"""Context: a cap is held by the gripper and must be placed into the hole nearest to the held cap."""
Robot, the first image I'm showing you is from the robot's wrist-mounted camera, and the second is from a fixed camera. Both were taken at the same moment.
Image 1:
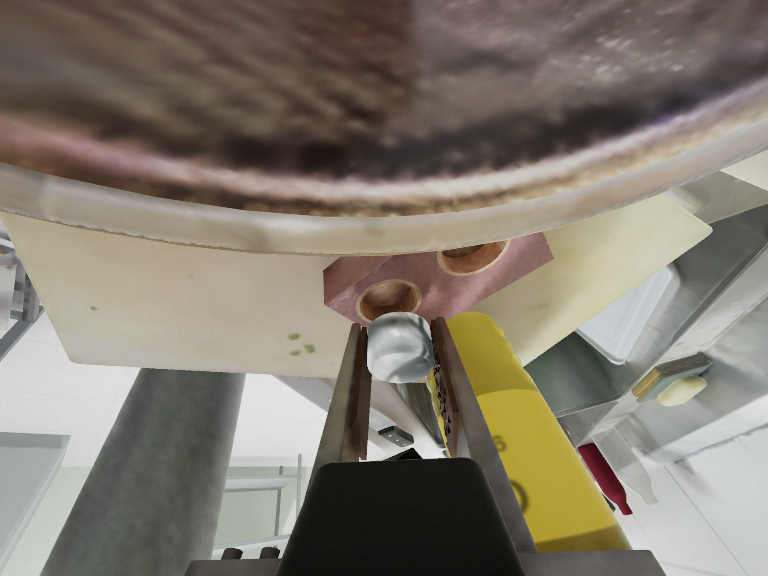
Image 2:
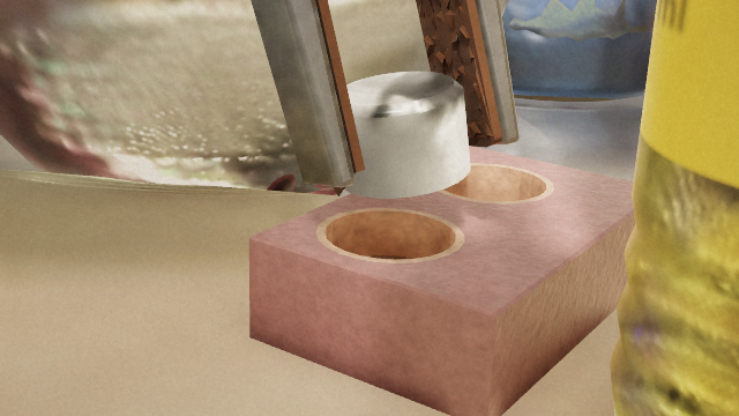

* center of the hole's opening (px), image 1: (389, 303)
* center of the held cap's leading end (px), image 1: (398, 331)
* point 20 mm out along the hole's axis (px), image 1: (397, 335)
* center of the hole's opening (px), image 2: (390, 233)
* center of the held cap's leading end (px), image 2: (404, 172)
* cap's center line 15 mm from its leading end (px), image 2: (397, 109)
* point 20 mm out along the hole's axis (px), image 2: (394, 151)
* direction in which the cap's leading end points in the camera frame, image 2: [0.12, 0.92, 0.38]
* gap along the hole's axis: 15.8 mm
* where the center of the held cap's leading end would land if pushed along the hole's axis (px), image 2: (401, 237)
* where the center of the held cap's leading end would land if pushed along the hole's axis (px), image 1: (392, 307)
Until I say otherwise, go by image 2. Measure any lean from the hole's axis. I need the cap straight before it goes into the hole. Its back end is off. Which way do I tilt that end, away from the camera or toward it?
Away from the camera.
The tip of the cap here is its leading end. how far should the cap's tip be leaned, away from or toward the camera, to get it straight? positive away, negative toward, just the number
-3°
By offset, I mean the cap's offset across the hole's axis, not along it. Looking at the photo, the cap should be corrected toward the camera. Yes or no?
No
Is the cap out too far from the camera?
No
